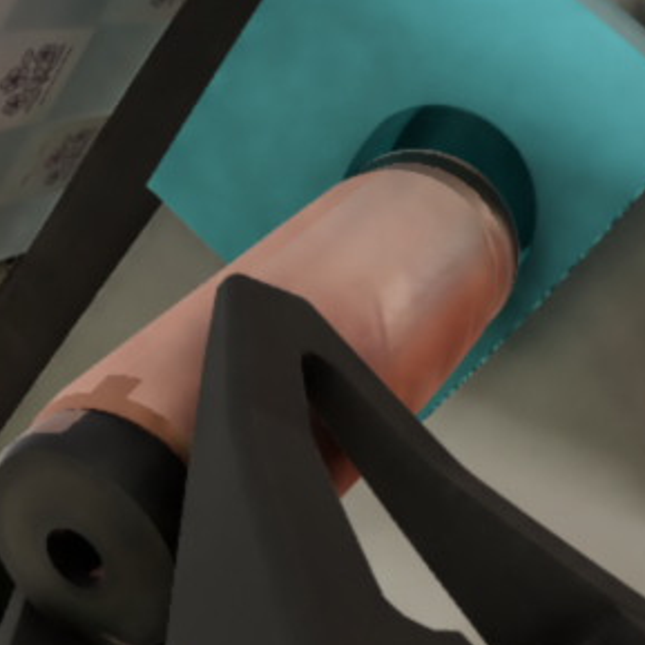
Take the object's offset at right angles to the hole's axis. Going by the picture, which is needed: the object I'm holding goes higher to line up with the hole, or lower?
higher
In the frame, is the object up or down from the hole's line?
It's down from the line in the frame.
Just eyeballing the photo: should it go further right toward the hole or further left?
It should go further right.
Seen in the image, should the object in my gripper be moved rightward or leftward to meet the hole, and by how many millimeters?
Rightward, 0.8 mm
